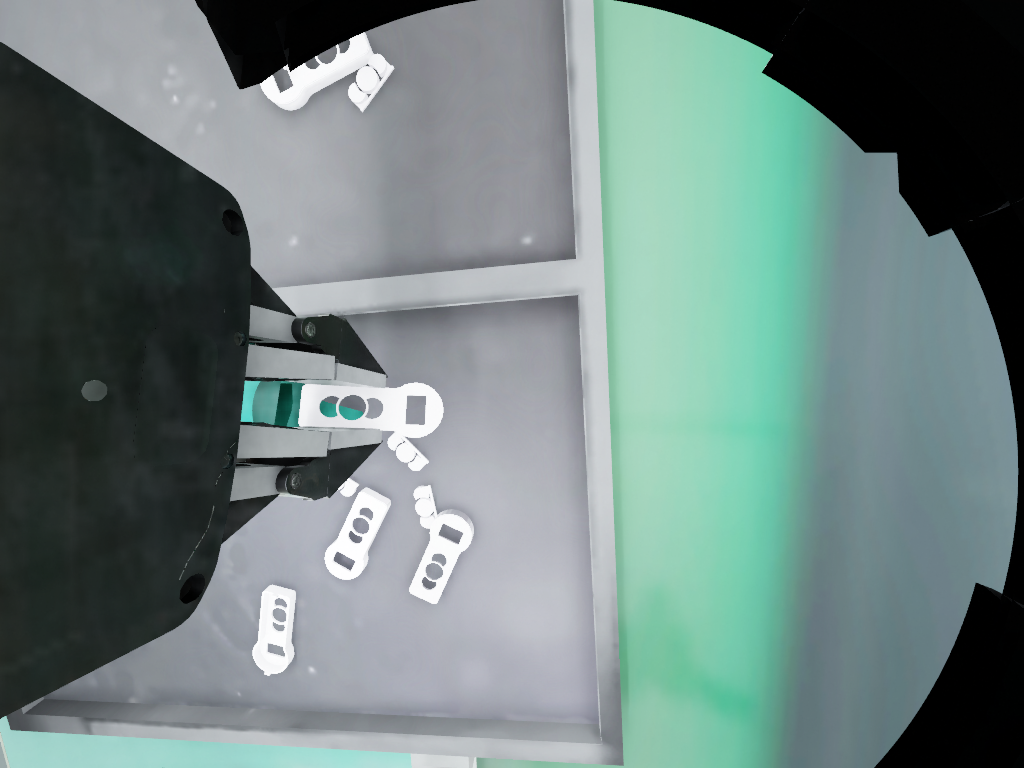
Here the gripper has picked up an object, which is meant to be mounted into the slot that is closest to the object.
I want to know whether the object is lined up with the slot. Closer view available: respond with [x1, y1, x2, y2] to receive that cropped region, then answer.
[230, 250, 460, 480]
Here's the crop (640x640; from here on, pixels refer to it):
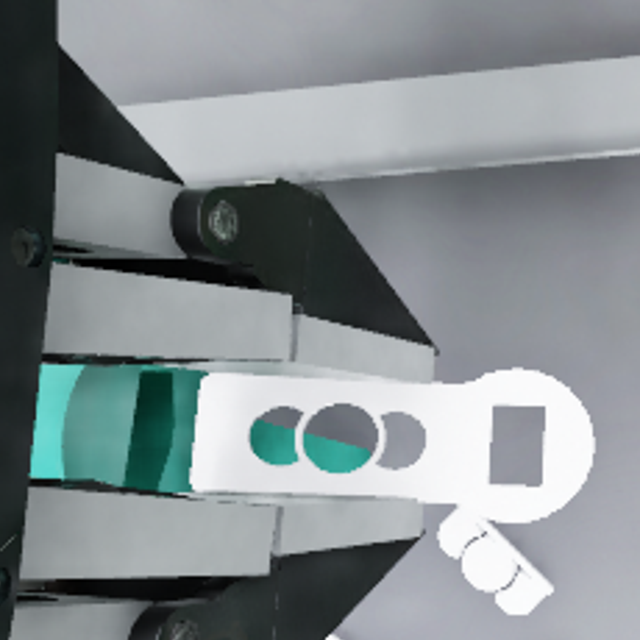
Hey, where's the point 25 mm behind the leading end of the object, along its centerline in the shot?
[378, 441]
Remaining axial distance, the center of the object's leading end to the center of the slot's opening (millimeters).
3.2 mm
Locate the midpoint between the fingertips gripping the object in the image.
[343, 438]
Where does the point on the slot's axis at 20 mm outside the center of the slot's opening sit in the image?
[281, 440]
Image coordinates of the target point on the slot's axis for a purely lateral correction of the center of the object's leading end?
[172, 435]
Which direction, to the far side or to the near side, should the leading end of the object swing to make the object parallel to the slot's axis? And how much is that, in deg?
22° to the far side
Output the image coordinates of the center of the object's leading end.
[201, 434]
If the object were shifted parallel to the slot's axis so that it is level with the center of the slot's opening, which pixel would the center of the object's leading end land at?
[182, 433]
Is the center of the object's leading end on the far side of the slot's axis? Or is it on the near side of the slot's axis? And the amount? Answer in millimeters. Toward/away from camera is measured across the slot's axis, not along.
6.2 mm to the far side
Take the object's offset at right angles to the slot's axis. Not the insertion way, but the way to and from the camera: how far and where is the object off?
6.2 mm too far from the camera
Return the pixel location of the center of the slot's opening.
[152, 434]
